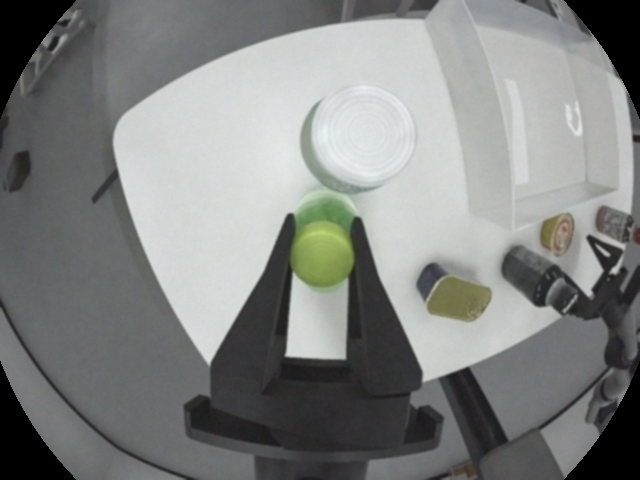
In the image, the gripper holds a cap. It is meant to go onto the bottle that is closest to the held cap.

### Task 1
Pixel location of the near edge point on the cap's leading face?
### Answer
(322, 220)

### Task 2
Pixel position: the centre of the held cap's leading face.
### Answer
(322, 250)

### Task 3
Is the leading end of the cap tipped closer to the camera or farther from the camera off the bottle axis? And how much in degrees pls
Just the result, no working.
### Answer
1 deg closer

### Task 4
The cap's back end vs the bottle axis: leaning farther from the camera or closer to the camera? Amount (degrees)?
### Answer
1 deg farther

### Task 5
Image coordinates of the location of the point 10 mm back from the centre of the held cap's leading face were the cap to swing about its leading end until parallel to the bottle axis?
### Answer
(322, 258)

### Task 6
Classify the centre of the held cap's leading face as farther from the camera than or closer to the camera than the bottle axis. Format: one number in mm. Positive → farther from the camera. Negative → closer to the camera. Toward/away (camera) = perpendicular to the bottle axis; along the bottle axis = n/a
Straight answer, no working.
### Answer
-16.6

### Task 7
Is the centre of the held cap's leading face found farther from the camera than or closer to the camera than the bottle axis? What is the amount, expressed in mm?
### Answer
16.6 mm closer

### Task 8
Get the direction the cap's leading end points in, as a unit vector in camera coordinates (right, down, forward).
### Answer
[0.03, -0.34, 0.94]

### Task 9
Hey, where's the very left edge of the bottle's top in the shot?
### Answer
(301, 273)

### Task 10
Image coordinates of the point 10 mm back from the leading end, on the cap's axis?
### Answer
(321, 259)

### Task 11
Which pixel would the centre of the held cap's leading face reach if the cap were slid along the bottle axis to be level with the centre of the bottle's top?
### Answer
(322, 245)

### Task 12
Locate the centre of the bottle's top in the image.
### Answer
(324, 273)
